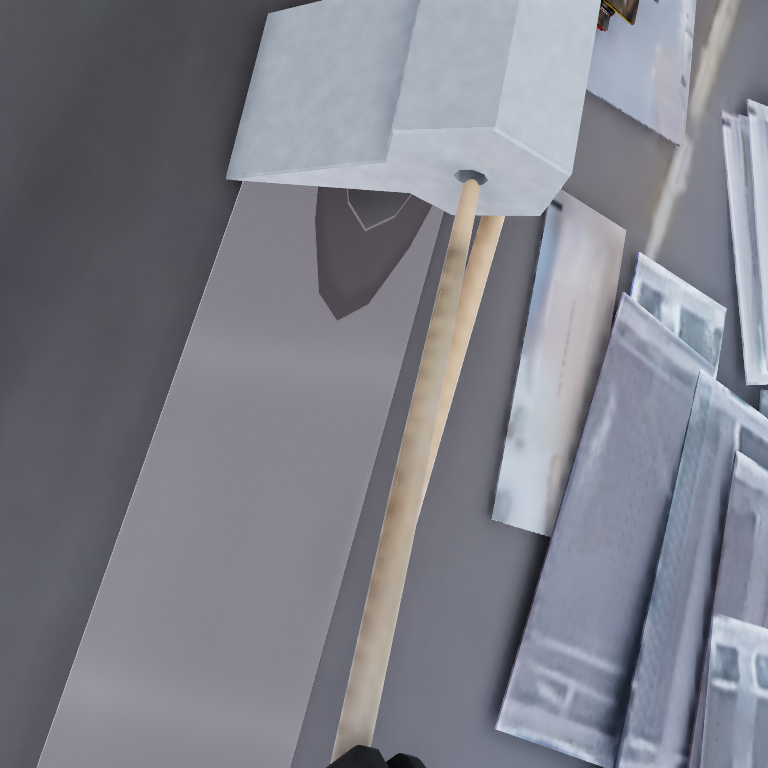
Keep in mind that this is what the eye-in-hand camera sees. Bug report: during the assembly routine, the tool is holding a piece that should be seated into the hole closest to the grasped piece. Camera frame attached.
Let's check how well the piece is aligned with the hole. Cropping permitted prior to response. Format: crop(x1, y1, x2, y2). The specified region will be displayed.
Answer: crop(360, 100, 590, 330)
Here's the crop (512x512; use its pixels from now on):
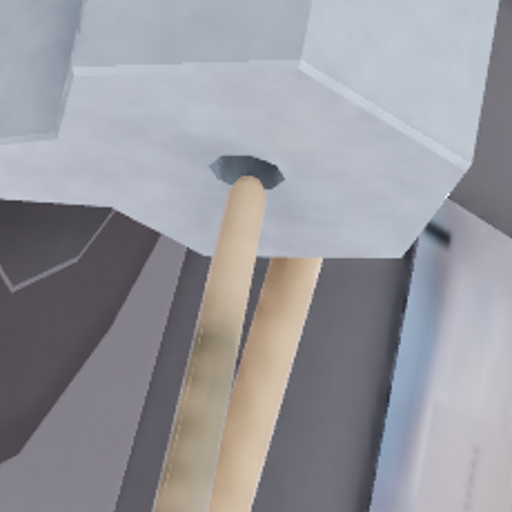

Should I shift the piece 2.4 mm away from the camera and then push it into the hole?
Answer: Not yet. Tilt the piece's rear end 8.0 deg away from the camera, pivoting on its leading end. Then make that move, and push it straight in.
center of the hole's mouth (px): [246, 172]
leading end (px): [249, 182]
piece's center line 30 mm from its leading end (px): [180, 511]
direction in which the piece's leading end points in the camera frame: [0.21, -0.91, 0.35]
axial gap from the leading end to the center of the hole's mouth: 2.0 mm
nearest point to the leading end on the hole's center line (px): [242, 194]
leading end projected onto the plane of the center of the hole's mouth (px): [254, 160]
